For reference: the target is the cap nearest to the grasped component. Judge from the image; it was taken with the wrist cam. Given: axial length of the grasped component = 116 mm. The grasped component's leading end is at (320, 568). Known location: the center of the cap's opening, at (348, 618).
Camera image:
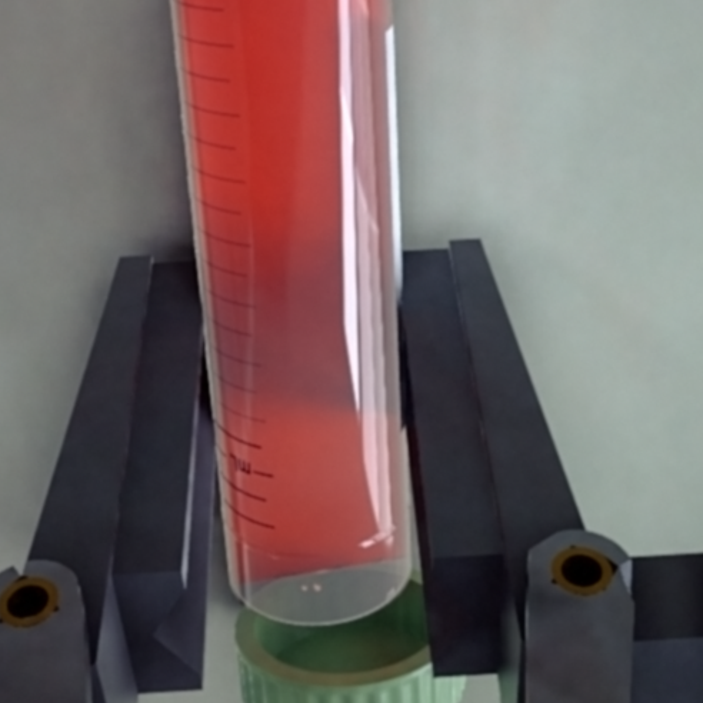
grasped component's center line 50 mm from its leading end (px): (300, 267)
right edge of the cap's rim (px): (442, 610)
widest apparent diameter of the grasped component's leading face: 181 px
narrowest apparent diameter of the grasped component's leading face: 113 px
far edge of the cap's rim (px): (344, 570)
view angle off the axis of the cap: 58°
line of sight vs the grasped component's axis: 53°
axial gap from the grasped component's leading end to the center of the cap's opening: 6.2 mm
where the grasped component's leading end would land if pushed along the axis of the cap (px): (323, 604)

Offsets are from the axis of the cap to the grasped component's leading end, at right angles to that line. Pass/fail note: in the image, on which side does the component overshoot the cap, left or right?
Left

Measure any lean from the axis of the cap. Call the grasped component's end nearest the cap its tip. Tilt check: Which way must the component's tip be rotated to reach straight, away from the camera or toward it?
The tip must be rotated 7° toward the camera.

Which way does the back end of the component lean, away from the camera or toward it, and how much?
Toward the camera, 7 degrees.

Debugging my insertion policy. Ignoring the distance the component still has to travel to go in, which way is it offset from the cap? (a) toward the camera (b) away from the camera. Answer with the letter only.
b

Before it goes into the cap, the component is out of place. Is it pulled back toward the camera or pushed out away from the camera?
Pushed out

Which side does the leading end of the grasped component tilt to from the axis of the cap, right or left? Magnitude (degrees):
left, 1°

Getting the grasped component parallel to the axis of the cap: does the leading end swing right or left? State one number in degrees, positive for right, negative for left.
1
